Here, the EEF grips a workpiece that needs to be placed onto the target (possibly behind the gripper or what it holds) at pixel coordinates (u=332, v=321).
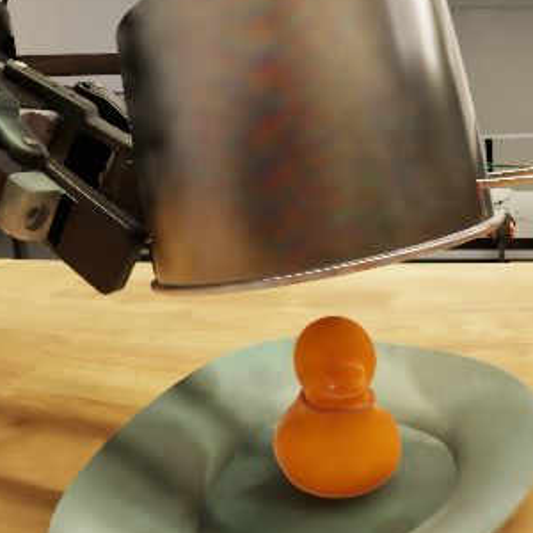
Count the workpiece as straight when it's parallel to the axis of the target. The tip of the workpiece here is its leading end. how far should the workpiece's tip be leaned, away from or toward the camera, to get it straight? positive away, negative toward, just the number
+3.8°

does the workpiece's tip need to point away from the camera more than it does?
yes

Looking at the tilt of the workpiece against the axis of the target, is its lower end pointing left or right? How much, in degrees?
Right, 9.0°

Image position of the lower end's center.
(327, 251)

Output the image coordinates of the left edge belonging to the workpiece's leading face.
(158, 284)

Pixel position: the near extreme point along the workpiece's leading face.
(325, 280)

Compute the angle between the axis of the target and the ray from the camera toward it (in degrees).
73.0°

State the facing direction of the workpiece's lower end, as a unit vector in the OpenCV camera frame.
[0.20, 0.98, 0.04]

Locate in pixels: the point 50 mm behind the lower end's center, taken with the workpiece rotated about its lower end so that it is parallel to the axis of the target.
(318, 65)

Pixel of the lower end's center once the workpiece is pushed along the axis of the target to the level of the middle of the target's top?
(330, 321)
